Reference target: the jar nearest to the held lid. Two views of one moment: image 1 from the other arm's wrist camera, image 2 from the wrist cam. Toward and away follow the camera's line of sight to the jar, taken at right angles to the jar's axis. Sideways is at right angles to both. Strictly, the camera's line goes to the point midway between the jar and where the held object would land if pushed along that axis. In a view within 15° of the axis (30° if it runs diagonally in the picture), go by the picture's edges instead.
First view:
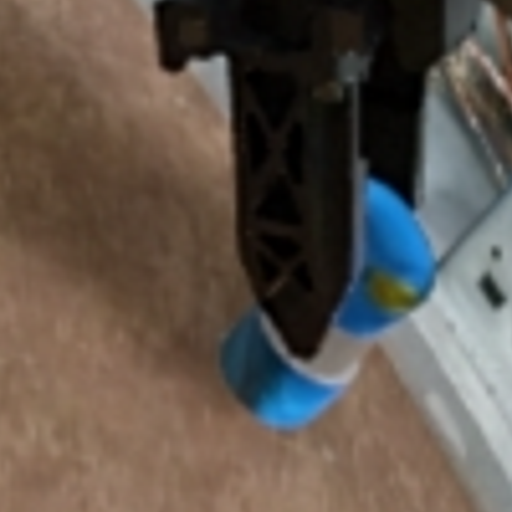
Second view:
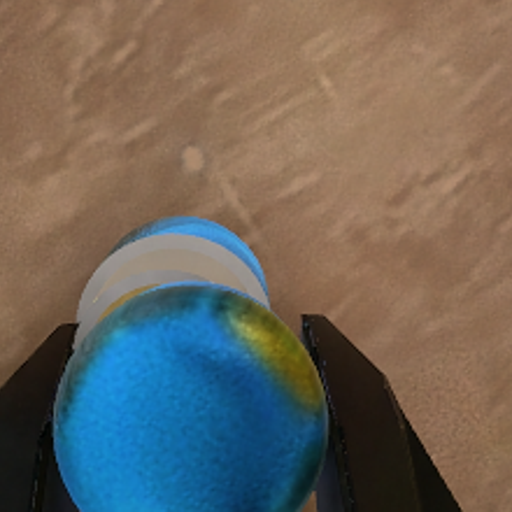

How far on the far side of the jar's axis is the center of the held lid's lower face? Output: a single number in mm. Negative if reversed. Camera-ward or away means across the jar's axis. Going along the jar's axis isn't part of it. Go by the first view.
-3.8
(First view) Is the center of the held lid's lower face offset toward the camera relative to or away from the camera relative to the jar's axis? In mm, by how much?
toward, 3.8 mm
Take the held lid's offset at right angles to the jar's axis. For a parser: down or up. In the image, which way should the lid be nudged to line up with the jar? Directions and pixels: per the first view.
down
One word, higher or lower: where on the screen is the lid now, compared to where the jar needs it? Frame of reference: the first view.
higher
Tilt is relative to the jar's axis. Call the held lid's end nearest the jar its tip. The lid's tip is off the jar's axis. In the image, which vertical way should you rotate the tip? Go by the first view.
Down
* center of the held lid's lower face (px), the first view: [339, 275]
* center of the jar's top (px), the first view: [348, 292]
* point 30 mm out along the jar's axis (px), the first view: [419, 214]
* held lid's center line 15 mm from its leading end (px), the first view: [381, 245]
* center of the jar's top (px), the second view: [166, 362]
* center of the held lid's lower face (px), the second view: [192, 401]
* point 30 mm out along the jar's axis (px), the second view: [145, 444]
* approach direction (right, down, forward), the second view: [0.04, -0.10, 0.99]
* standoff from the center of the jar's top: 4.1 mm
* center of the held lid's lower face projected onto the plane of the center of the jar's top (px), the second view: [193, 391]
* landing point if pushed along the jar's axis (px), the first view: [329, 285]
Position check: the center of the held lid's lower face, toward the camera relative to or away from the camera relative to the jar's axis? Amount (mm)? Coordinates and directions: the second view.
away, 3.4 mm
